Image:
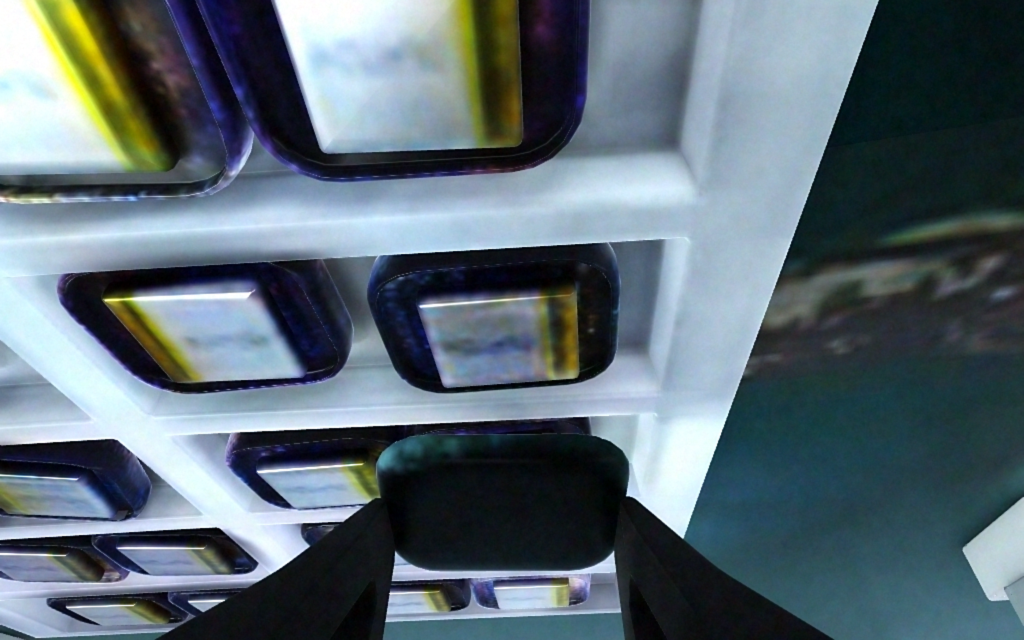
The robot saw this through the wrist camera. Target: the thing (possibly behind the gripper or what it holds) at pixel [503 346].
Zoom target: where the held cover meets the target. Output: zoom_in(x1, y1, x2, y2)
zoom_in(250, 250, 630, 630)
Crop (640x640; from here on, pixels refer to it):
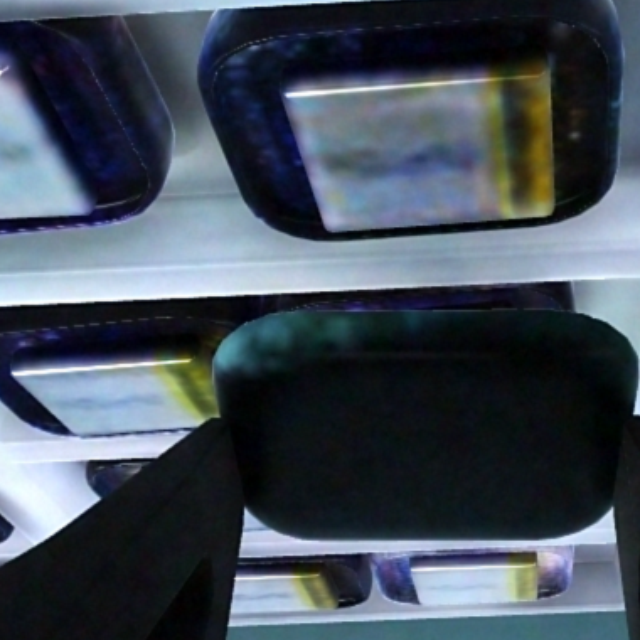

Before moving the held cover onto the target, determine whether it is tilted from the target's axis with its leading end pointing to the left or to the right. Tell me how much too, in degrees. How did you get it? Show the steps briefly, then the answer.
Leading end at [427, 428]
10 mm back along its center line: [426, 507]
If it were straight, that would be at [428, 517]
The difference has a component of 1.9 px to the left
At about 9.4 px/mm, that's 1.9 / 9.4 = 0.2 mm
Its back end leans asin(0.2 / 10) = 1° that way, so its leading end points to the right
Final answer: Right, 1°

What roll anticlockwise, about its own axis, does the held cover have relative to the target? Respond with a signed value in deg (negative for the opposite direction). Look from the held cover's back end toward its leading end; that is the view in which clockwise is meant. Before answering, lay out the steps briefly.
Across its leading end, its midline runs from [224, 429] to [630, 426]
Matched to the target, that would run from [228, 441] to [631, 414]
So it's rolled about 6° clockwise
Final answer: -6

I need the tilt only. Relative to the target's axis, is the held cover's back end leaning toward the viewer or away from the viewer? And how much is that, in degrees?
Toward, 13°

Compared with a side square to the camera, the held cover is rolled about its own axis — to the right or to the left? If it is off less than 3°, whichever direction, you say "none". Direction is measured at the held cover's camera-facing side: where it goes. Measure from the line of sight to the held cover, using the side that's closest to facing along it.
none

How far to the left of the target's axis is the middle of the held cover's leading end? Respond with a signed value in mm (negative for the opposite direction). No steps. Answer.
0.3

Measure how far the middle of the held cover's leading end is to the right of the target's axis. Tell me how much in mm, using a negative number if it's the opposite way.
-0.3

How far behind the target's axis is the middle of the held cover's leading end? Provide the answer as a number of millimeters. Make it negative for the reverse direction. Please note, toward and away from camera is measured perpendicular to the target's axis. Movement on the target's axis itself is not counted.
19.2

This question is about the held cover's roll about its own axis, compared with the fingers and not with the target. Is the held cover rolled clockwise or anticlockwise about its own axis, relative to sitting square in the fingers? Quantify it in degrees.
0°
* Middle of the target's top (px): [427, 162]
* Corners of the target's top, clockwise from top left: [275, 94], [551, 70], [556, 221], [324, 239]
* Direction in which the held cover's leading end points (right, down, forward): [0.00, -0.58, 0.82]
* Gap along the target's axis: 23.3 mm
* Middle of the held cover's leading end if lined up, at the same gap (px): [429, 344]
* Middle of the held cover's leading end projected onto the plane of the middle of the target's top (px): [425, 256]
